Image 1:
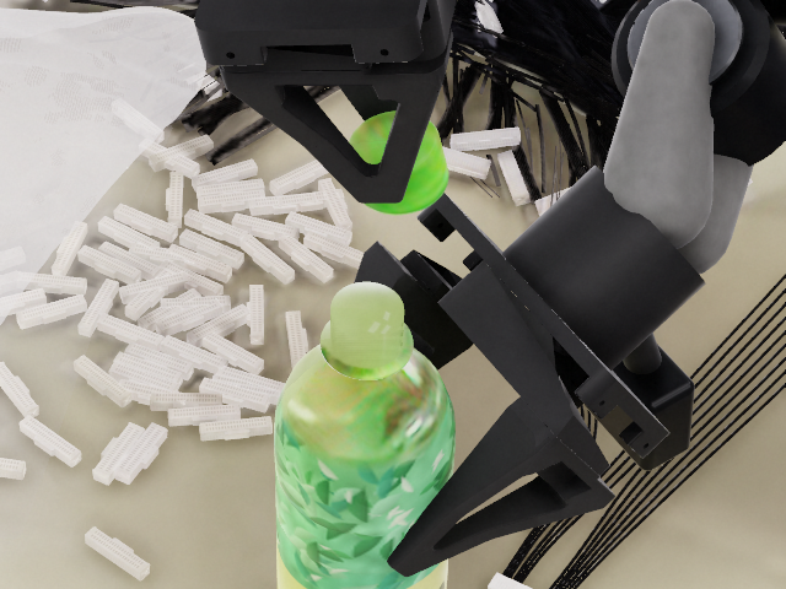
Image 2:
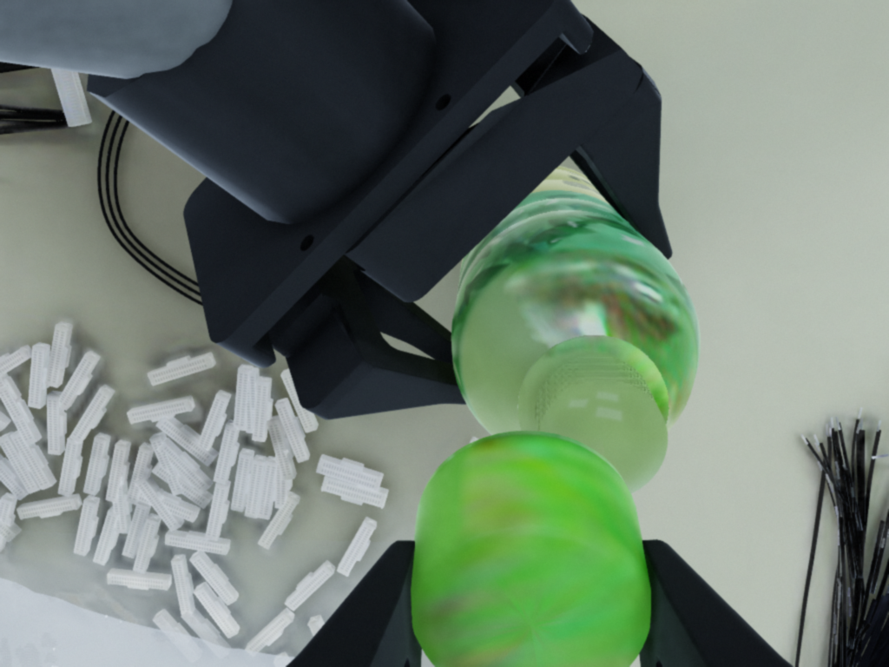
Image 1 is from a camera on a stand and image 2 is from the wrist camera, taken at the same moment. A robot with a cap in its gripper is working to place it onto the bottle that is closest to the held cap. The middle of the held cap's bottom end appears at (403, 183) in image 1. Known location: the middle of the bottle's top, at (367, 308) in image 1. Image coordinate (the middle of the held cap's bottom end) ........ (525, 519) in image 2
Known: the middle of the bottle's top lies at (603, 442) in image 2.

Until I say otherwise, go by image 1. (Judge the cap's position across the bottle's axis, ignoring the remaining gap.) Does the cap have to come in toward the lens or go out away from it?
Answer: in
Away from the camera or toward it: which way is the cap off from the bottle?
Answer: away
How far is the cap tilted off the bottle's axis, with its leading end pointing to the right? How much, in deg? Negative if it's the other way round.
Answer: +11
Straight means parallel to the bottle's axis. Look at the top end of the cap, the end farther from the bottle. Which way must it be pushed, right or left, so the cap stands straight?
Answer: Right
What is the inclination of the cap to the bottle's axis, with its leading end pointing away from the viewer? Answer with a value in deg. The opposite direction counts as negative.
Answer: -2
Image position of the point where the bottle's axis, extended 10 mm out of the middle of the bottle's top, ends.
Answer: (368, 288)
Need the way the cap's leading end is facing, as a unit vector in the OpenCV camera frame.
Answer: [0.16, 0.69, 0.70]
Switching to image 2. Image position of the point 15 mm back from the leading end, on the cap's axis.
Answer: (529, 598)
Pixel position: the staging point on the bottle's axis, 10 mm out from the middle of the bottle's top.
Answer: (609, 464)
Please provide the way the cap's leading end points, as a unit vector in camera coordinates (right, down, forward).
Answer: [0.05, -0.46, 0.88]
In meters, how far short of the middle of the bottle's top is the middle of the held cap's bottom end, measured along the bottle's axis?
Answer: 0.044 m
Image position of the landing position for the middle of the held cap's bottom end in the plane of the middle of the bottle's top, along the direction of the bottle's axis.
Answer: (518, 405)
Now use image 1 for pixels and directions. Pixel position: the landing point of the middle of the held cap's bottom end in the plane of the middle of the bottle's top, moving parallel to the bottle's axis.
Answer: (397, 277)
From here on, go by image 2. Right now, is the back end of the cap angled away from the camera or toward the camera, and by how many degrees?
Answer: Away from the camera, 11 degrees
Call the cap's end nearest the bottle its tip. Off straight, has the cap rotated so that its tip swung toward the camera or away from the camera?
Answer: Toward the camera
